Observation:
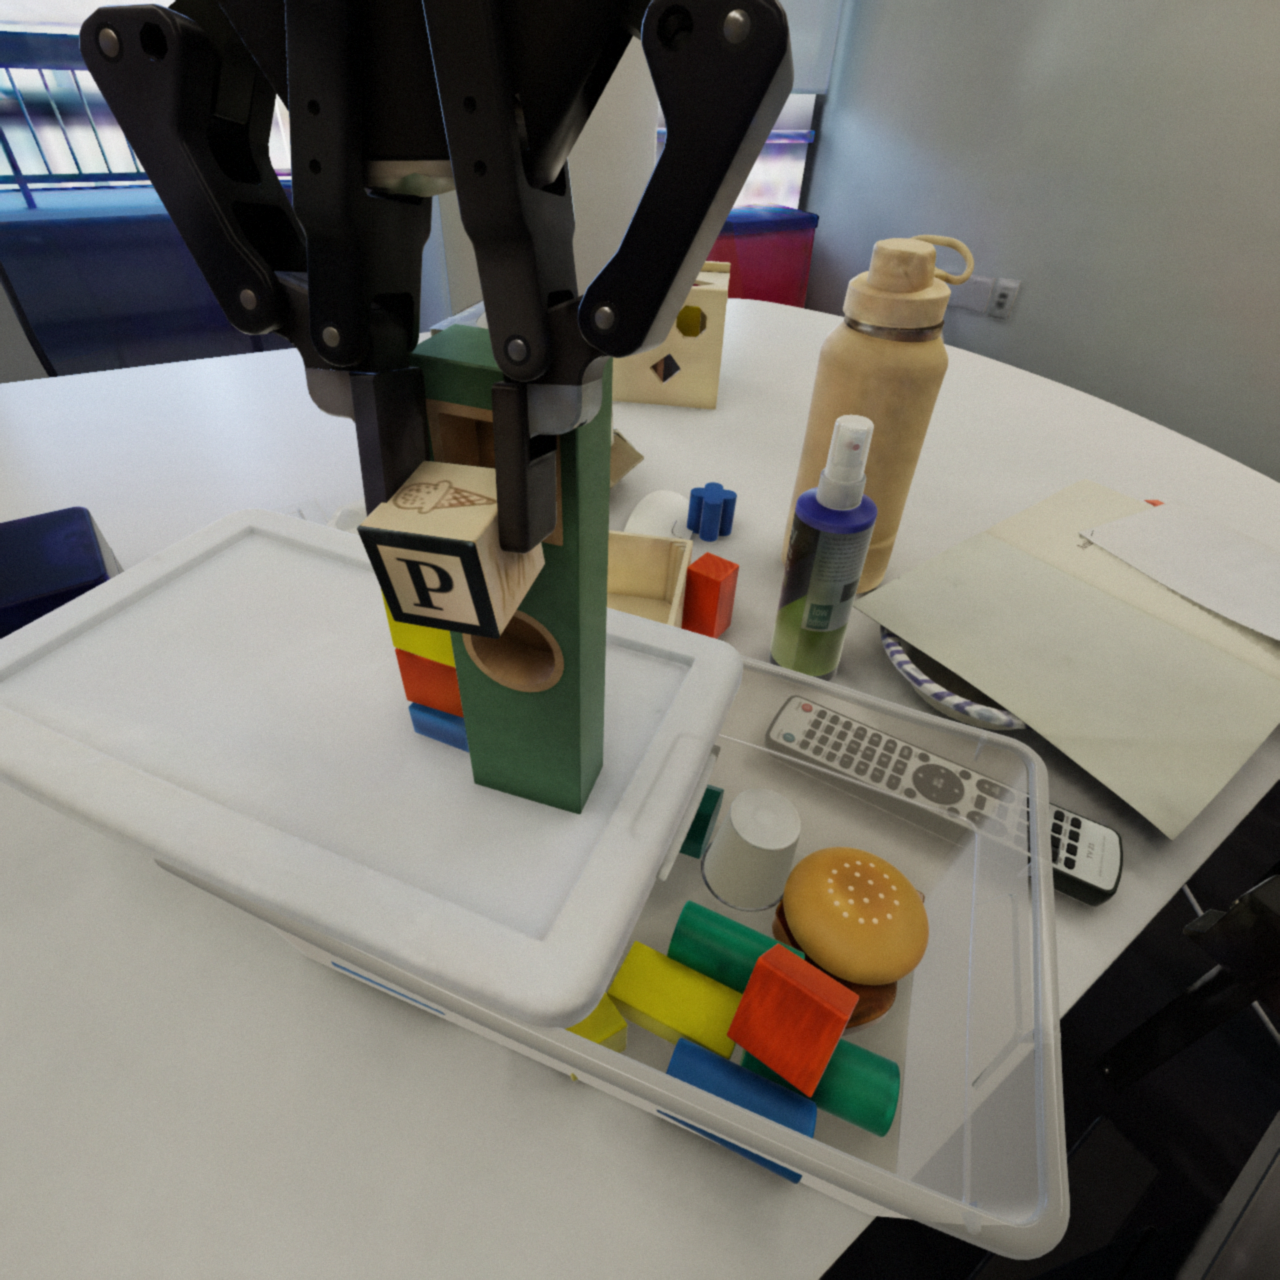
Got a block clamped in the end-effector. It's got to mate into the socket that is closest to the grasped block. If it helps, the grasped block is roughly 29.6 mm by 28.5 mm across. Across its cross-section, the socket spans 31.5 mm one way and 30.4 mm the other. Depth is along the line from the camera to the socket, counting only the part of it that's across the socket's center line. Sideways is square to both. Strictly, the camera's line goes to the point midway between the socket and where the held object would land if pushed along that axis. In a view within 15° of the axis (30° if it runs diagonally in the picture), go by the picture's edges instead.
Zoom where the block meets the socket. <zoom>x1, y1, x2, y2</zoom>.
<zoom>320, 320, 650, 650</zoom>
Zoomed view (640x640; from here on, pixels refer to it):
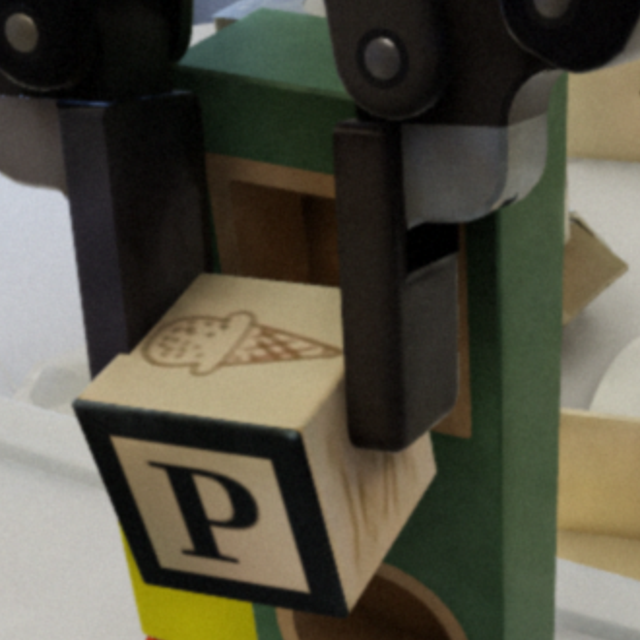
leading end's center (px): (323, 374)
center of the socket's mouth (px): (342, 301)
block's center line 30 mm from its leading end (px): (214, 510)
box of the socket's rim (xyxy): [228, 178, 449, 416]
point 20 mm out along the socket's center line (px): (274, 368)
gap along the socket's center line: 0.013 m
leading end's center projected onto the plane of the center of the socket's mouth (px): (365, 330)

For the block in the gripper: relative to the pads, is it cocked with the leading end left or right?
right

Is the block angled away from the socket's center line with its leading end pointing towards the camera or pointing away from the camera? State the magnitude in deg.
towards, 3 deg

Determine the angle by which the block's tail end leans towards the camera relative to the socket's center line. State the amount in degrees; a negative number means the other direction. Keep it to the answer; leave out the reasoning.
-3

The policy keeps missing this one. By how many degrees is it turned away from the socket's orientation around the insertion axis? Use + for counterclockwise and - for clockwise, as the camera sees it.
5°

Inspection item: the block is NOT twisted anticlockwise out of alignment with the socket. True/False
False

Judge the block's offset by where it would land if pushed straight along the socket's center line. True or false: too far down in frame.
True

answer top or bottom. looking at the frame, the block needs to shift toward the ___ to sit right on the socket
top

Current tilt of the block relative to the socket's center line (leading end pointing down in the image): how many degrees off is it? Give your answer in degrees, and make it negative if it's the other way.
-4
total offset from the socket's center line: 0.005 m
